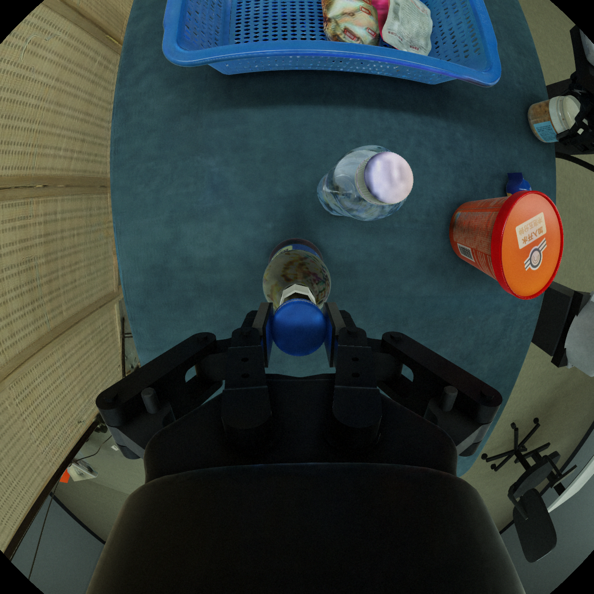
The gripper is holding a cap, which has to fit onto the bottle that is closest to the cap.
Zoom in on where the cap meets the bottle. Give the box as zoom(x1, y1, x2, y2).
zoom(230, 270, 330, 370)
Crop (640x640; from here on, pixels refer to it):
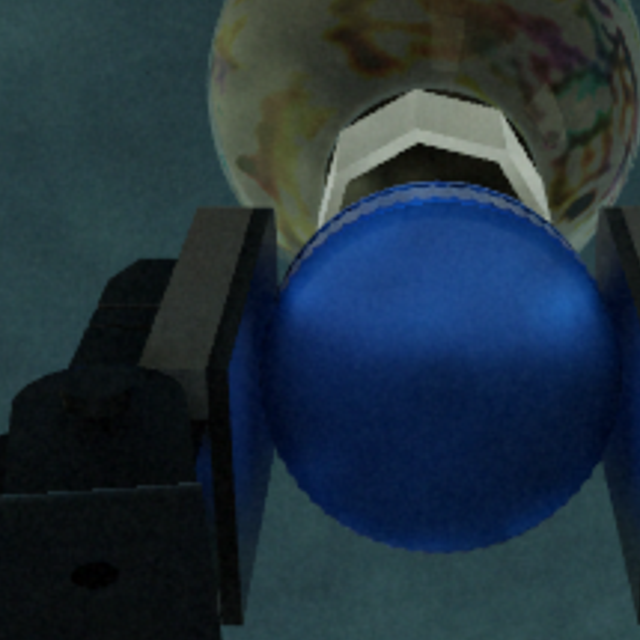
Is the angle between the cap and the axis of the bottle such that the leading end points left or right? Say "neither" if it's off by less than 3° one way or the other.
neither
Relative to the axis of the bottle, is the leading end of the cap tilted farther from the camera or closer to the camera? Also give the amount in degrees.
16° farther
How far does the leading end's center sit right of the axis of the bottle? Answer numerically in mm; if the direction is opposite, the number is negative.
0.1
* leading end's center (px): (437, 349)
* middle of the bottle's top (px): (432, 242)
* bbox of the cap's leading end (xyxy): [269, 181, 604, 513]
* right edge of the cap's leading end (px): (605, 342)
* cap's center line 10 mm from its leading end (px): (439, 366)
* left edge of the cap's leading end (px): (268, 356)
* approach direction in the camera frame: [-0.01, -0.32, 0.95]
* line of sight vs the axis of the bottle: 21°
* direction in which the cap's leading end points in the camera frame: [-0.02, -0.04, 1.00]
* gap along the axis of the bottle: 27.3 mm
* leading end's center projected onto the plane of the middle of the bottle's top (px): (432, 241)
